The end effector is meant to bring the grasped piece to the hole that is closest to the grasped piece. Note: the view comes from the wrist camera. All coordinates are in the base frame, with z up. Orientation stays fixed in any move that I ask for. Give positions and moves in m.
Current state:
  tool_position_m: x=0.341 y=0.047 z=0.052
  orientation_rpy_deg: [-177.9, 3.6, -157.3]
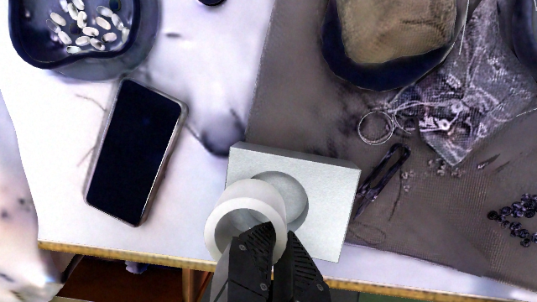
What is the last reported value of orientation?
[-177.9, 3.6, -157.3]
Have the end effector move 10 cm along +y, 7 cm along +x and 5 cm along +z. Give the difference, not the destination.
x=0.070 y=0.100 z=0.050
